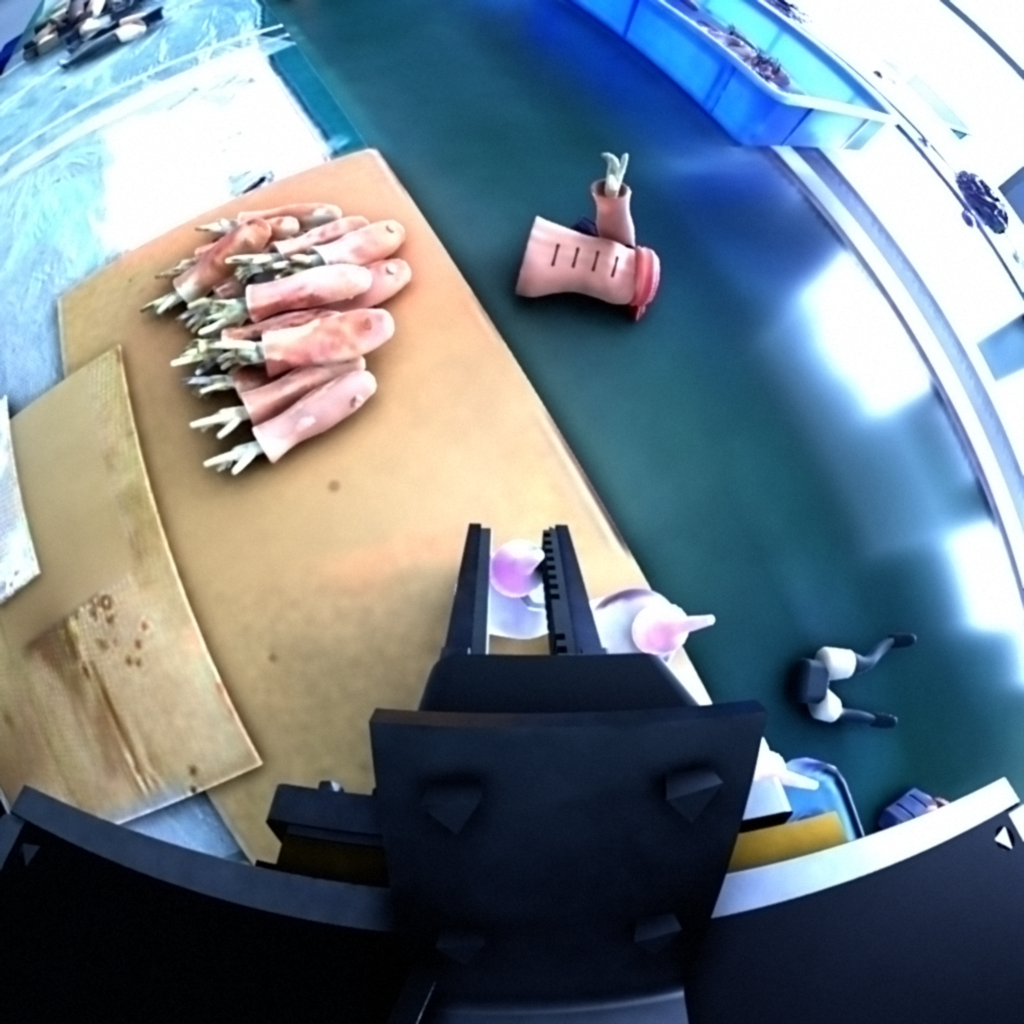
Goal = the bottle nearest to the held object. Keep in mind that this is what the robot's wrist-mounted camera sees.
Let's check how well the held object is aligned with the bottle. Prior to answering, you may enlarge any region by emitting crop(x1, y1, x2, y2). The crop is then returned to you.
crop(410, 480, 570, 640)
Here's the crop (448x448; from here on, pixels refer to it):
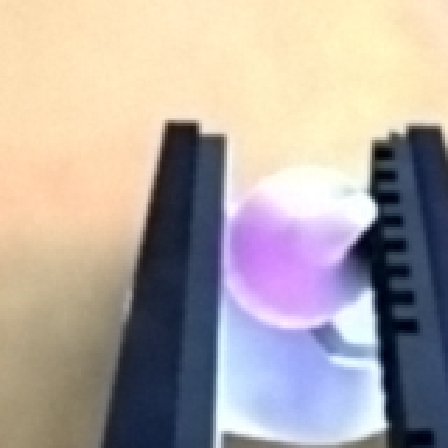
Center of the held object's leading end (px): [292, 254]
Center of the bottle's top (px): [367, 303]
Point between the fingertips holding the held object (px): [302, 178]
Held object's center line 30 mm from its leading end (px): [344, 216]
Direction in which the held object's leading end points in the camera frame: [-0.16, 0.23, 0.96]
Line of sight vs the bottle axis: 13°

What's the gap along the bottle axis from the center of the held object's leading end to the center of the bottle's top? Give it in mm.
Can't tell exactly from nearly end-on: about 0 to 13 mm. A side view would settle it.
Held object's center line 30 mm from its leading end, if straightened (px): [348, 221]
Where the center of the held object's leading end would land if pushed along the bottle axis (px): [291, 254]

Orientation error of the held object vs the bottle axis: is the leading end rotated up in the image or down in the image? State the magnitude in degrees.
Down, 1°

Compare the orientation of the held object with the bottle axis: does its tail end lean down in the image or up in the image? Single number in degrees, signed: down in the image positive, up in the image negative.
-1

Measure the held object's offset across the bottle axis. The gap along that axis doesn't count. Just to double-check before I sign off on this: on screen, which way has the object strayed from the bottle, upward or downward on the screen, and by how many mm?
Upward, 5.4 mm

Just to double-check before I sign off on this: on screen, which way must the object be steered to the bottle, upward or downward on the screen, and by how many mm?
Downward, 5.4 mm

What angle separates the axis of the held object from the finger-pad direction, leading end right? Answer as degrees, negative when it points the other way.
-8

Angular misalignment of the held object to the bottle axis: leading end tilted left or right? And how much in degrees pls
Right, 1°
